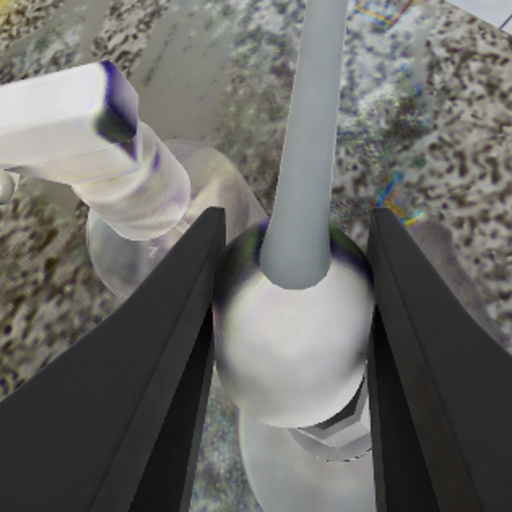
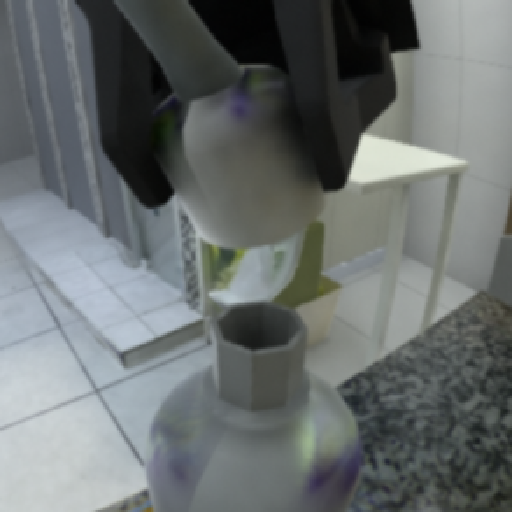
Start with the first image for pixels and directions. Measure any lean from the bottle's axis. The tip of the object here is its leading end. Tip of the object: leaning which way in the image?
Left

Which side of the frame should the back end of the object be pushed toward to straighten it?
Left

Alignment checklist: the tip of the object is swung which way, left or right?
left

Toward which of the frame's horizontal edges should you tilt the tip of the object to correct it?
Toward the top edge

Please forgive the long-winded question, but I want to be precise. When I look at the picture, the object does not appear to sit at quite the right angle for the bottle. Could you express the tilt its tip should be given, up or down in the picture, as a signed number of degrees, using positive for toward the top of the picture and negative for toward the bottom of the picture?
+18°

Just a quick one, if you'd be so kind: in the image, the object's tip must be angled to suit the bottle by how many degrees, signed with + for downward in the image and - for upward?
-18°
